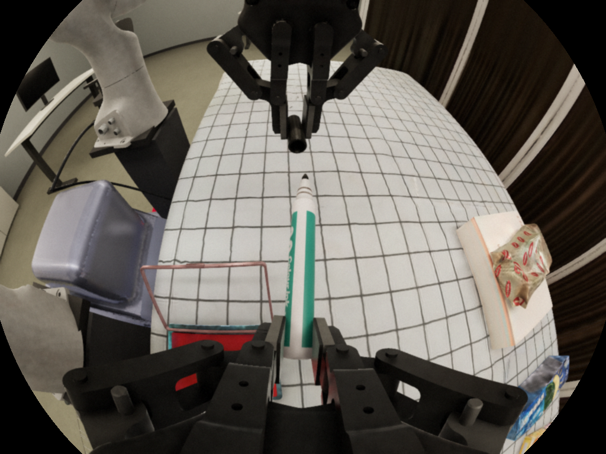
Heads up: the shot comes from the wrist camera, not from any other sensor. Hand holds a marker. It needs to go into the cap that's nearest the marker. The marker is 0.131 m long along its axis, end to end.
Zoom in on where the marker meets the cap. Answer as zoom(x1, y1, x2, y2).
zoom(230, 110, 330, 210)
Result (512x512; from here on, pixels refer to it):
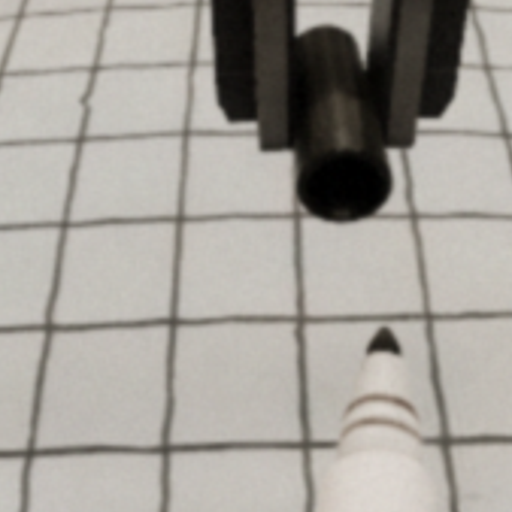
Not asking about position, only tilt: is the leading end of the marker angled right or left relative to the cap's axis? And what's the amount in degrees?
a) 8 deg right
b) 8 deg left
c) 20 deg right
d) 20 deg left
a
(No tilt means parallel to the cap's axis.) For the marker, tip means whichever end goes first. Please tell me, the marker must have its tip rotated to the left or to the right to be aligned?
To the left.
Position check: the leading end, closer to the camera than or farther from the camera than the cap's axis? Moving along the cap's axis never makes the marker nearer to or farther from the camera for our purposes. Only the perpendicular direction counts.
Farther
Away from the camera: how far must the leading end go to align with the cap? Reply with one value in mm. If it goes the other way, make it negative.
-8.1
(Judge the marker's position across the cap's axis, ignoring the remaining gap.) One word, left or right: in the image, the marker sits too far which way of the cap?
right
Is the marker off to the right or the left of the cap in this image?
The right
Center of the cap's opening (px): (345, 188)
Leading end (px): (384, 328)
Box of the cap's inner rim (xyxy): [306, 158, 383, 217]
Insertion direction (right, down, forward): [-0.11, -0.86, 0.50]
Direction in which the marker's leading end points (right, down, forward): [0.04, -0.86, 0.51]
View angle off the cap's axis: 39 deg
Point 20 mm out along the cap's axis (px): (357, 268)
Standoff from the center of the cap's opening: 25.9 mm
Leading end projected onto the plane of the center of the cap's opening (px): (367, 221)
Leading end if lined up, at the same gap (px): (361, 295)
